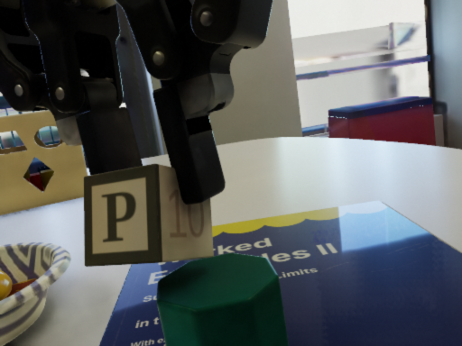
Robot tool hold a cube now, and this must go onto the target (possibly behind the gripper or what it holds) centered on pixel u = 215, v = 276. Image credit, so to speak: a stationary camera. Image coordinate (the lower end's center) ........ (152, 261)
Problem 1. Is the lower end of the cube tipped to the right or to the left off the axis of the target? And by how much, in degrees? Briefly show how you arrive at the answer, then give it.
Lower end at (152, 261)
20 mm back along its center line: (150, 200)
If it were straight, that would be at (140, 203)
The difference has a component of 8.6 px to the right
At about 3.14 px/mm, that's 8.6 / 3.14 = 2.7 mm
Its rear end leans asin(2.7 / 20) = 8° that way, so its lower end points to the left
So: Left, 8°
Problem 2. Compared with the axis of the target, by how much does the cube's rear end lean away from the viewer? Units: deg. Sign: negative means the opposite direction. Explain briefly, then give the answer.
If it were straight, the cube would be seen about 69° from end-on
It's seen about 89° from end-on
Its rear end leans 89 - 69 = 20° away from the viewer, so its lower end points toward the viewer
So: 20
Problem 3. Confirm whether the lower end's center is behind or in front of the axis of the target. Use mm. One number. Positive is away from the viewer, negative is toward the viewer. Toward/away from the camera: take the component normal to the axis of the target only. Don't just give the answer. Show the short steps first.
Lower end at (152, 261), target at (215, 276)
Gap along the axis ≈ 7.8 mm
Pushed straight on, it lands at (156, 283)
Its miss has a component of 6.1 px away from the viewer
Scale that way ≈ 1.3 px/mm
Offset = 6.1 / 1.3 = 4.7 mm
So: 4.7
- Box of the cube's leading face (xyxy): [83, 257, 214, 266]
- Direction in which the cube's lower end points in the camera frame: [0.07, 0.98, -0.17]
